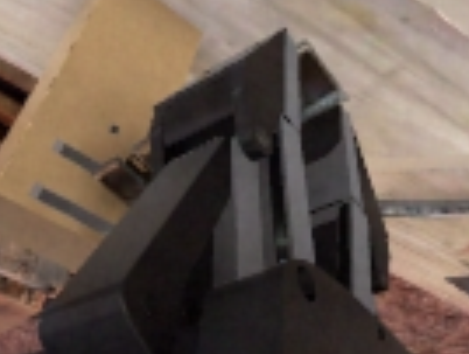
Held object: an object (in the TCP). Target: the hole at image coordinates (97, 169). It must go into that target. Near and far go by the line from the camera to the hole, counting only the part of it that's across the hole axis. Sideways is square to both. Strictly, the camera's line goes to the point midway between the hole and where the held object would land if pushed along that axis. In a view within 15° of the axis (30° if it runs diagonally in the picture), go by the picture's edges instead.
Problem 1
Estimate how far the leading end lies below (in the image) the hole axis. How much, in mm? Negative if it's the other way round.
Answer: 12
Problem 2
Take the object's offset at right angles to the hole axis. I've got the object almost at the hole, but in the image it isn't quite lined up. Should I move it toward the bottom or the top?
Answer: top
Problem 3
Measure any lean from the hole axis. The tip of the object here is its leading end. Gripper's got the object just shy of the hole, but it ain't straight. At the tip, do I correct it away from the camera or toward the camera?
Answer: Away
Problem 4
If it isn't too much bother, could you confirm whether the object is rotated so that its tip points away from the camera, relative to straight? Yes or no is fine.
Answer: No
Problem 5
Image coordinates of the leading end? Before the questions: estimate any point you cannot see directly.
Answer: (119, 196)
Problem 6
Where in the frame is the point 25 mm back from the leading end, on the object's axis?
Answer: (178, 161)
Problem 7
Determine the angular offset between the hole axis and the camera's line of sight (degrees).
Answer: 34
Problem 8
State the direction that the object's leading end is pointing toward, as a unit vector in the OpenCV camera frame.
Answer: [-0.82, 0.49, 0.29]
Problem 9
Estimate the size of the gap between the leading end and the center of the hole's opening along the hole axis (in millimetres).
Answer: 3
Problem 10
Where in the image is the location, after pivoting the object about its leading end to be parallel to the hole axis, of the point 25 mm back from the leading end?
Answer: (160, 172)
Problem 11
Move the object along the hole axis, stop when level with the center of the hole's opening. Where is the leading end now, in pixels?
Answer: (113, 199)
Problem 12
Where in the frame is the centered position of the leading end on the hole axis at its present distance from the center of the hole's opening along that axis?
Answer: (102, 165)
